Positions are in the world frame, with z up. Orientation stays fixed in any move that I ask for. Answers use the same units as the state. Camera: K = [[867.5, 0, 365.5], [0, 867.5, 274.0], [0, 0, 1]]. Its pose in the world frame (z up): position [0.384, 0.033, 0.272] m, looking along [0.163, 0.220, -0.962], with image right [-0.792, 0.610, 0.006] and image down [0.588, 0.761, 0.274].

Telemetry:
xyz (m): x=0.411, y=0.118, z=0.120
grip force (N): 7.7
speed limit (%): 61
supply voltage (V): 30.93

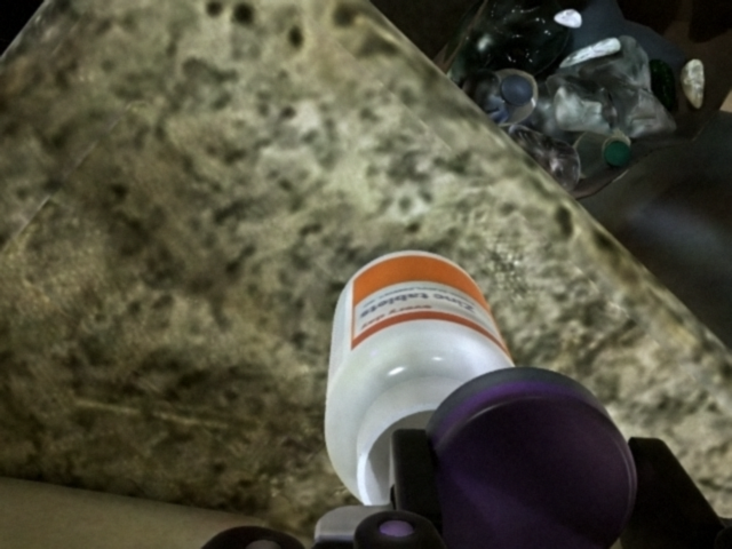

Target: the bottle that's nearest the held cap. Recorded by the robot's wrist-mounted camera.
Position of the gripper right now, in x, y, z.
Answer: x=0.411, y=0.118, z=0.120
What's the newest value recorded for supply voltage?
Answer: 30.93 V
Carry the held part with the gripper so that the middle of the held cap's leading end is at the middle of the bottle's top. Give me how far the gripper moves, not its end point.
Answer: x=0.018, y=0.000, z=-0.014
